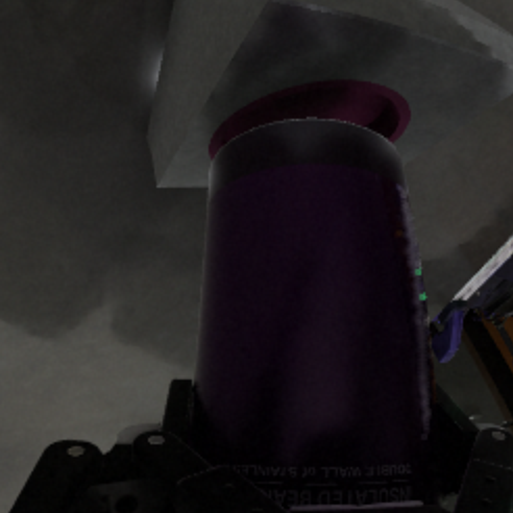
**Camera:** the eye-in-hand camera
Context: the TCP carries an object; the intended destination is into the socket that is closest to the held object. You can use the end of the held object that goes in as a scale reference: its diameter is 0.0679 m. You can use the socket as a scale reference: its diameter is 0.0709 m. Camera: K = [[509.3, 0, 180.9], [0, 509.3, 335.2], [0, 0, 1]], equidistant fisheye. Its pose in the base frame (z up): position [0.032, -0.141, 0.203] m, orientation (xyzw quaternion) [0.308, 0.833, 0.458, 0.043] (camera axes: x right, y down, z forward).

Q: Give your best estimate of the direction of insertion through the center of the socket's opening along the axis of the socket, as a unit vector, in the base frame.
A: [-0.31, -0.38, -0.87]

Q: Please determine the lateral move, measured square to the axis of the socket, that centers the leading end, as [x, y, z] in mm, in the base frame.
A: [-3.1, 14.1, -5.0]

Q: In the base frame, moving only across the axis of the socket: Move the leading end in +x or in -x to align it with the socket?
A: -x

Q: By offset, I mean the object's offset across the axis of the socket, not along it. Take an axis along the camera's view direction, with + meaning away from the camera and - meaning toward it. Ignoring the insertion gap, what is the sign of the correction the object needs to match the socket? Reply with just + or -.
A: +

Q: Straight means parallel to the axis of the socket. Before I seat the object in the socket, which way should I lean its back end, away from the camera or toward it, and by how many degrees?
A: Away from the camera, by 7 degrees.

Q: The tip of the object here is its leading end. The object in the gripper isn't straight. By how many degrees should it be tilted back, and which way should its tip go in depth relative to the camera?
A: 7°, tip toward the camera

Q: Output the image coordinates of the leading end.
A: (306, 170)

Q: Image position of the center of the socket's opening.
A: (311, 137)

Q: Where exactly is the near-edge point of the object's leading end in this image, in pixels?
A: (293, 116)

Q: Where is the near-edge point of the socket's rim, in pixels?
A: (299, 92)

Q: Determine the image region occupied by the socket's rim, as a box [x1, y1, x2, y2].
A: [220, 87, 399, 176]

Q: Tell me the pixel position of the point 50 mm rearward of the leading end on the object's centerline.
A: (312, 310)

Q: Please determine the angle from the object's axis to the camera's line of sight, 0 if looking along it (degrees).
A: 61°

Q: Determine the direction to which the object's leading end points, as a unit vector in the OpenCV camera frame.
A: [0.04, -0.98, 0.19]

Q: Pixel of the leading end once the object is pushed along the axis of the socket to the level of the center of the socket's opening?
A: (294, 123)

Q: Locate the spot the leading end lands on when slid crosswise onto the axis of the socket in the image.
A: (322, 181)
